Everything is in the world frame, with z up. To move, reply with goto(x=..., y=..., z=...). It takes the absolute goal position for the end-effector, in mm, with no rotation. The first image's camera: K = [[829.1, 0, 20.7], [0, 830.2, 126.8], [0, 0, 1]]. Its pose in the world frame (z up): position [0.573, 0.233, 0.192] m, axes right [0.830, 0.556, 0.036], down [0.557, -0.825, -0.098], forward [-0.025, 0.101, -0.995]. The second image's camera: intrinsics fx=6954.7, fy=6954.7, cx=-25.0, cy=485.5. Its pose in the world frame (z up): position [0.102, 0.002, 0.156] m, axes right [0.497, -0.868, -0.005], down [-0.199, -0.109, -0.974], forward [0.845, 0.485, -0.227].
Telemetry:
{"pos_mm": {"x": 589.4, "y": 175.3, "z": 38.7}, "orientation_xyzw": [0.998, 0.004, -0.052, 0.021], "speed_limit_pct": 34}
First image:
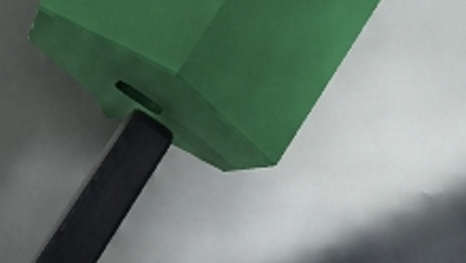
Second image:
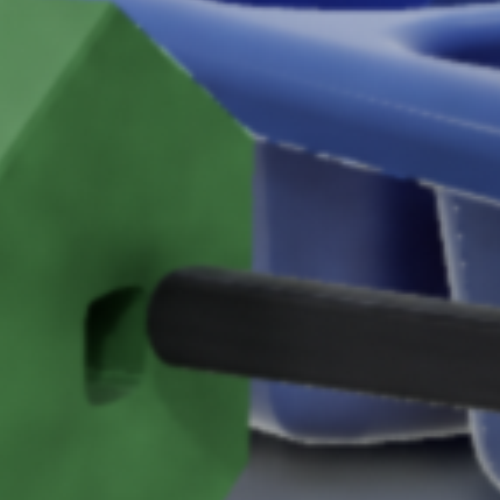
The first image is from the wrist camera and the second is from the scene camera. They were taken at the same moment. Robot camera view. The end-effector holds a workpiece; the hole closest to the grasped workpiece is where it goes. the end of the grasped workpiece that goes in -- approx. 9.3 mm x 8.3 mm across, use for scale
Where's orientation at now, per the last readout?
[0.998, 0.004, -0.052, 0.021]
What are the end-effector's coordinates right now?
{"x": 589.4, "y": 175.3, "z": 38.7}
